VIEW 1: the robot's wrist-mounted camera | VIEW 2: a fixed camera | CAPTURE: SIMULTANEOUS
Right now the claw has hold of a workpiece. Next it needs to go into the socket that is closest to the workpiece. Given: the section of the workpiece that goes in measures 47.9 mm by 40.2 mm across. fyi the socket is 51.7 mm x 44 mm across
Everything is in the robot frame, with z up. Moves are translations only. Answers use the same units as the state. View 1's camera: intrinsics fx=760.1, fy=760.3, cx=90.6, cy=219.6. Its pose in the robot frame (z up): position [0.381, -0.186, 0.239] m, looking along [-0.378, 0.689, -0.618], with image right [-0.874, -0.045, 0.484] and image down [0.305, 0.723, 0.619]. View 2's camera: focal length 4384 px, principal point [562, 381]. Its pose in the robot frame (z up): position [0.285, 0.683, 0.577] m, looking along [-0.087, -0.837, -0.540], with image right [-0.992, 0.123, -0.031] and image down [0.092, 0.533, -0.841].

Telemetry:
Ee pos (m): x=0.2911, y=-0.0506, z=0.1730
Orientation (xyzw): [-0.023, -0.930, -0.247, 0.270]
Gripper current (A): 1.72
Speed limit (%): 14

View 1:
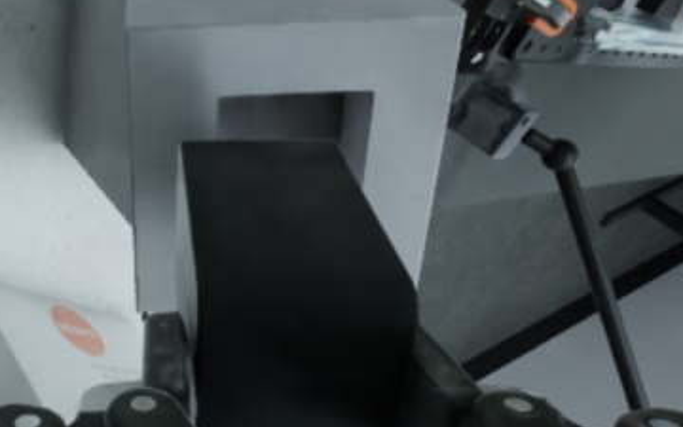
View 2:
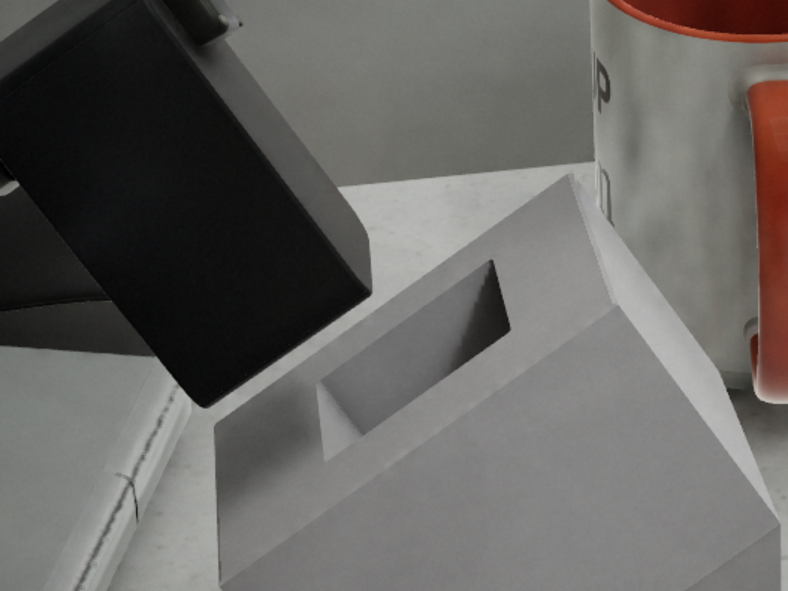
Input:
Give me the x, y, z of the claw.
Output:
x=0.2911, y=-0.0506, z=0.1730
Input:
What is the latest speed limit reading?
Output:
14%
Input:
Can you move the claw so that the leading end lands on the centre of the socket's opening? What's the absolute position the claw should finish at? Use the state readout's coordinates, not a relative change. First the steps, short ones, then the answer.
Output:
Now at x=0.2911, y=-0.0506, z=0.1730
Move by x=-0.0229, y=0.0026, z=-0.0085
x: 0.2911 - 0.0229 = 0.2682
y: -0.0506 + 0.0026 = -0.0480
z: 0.1730 - 0.0085 = 0.1645
Answer: x=0.2682, y=-0.0480, z=0.1645
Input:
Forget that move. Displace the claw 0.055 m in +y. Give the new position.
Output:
x=0.2911, y=0.0044, z=0.1730
